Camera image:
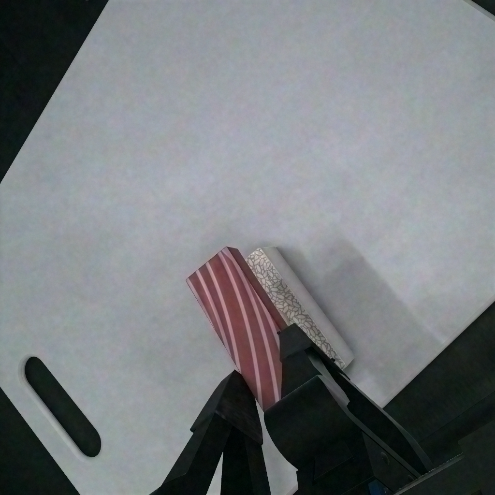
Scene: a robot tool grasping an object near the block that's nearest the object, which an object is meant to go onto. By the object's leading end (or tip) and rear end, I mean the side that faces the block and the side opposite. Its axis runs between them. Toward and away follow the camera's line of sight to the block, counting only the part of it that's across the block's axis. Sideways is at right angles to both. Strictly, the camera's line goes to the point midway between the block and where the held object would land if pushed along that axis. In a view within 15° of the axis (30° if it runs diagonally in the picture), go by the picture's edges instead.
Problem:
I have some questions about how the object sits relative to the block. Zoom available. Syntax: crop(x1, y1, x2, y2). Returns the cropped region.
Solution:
crop(140, 180, 440, 480)
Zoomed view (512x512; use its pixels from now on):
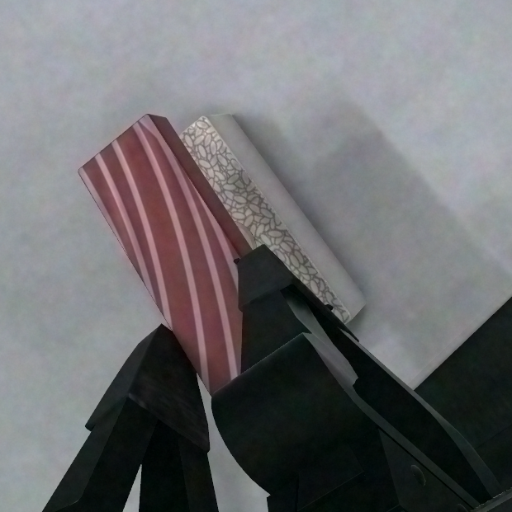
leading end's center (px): (208, 268)
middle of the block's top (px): (228, 248)
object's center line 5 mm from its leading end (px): (199, 269)
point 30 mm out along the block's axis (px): (187, 269)
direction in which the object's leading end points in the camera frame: [0.45, 0.10, 0.89]
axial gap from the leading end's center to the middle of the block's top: 39.1 mm
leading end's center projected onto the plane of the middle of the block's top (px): (260, 240)
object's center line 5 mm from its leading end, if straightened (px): (200, 272)
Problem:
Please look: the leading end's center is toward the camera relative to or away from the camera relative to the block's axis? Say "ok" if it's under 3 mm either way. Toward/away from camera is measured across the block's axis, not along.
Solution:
toward
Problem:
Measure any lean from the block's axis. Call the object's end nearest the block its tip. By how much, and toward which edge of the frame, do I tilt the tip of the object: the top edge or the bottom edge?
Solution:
9° toward the top edge
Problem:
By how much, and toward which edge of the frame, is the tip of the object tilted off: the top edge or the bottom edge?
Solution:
9° toward the bottom edge
